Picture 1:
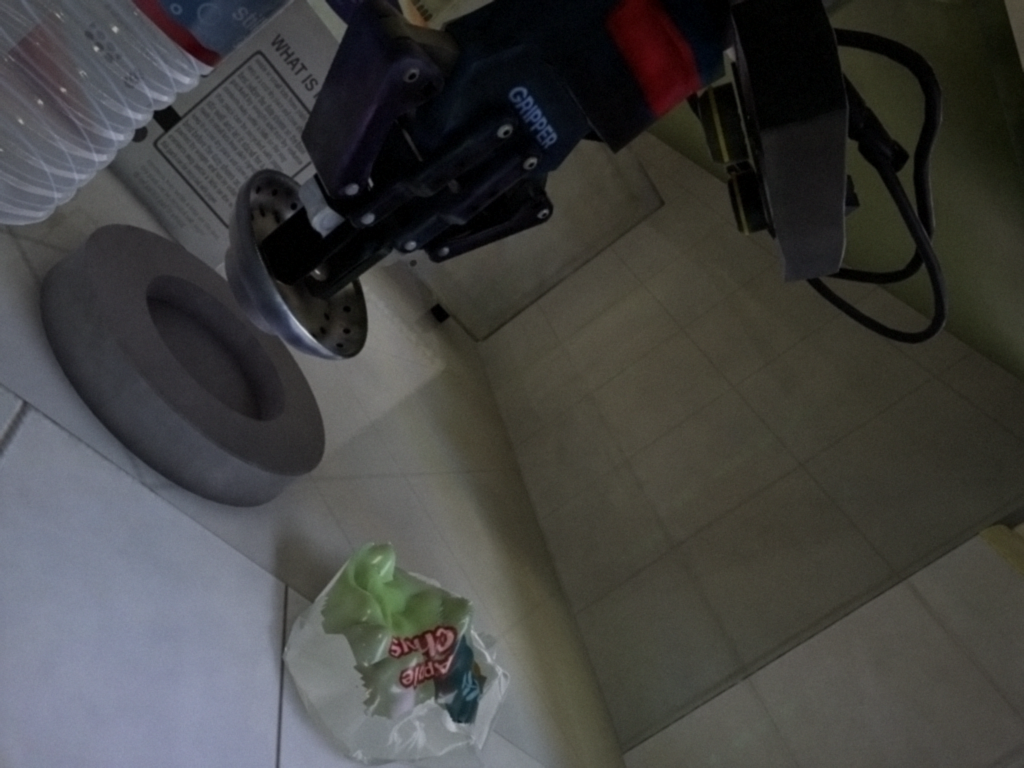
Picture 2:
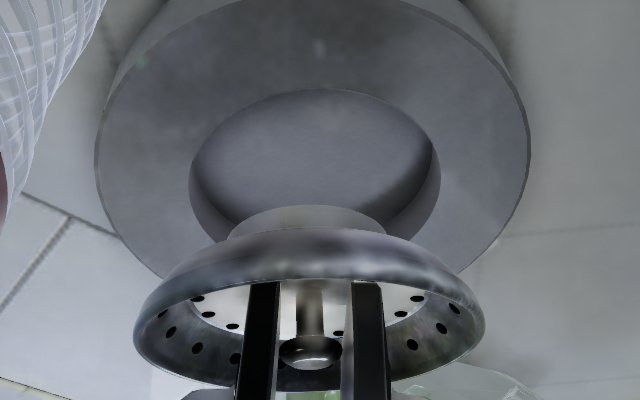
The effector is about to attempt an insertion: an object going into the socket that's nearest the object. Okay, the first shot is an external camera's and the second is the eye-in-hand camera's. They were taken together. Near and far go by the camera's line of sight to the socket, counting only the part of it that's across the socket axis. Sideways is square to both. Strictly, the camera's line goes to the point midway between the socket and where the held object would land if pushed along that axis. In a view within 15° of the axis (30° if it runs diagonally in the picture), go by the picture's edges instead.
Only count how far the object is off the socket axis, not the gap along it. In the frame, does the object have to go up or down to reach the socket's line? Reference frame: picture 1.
It has to go down in the frame.
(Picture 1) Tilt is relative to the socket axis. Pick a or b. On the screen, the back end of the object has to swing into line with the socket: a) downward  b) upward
b
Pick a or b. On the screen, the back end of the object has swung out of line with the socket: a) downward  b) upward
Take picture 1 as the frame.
a
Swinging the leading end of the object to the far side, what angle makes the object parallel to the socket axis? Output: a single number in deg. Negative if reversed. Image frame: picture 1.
-9.4
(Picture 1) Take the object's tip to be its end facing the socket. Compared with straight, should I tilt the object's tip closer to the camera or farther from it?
Closer to the camera.
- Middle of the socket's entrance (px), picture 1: [220, 347]
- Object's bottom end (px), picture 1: [258, 289]
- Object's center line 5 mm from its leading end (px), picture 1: [268, 284]
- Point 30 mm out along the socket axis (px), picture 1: [276, 303]
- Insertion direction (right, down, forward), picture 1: [-0.80, 0.58, 0.15]
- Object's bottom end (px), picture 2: [307, 244]
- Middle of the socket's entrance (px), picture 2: [315, 193]
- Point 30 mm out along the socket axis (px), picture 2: [320, 273]
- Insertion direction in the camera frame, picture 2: [-0.05, -0.68, 0.73]
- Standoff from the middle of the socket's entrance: 27.5 mm
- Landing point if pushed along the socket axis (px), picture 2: [303, 172]
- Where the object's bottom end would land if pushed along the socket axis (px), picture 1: [207, 330]
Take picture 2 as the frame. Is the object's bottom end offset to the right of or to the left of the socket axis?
Left
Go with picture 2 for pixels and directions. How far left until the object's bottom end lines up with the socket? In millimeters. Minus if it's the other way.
-3.0
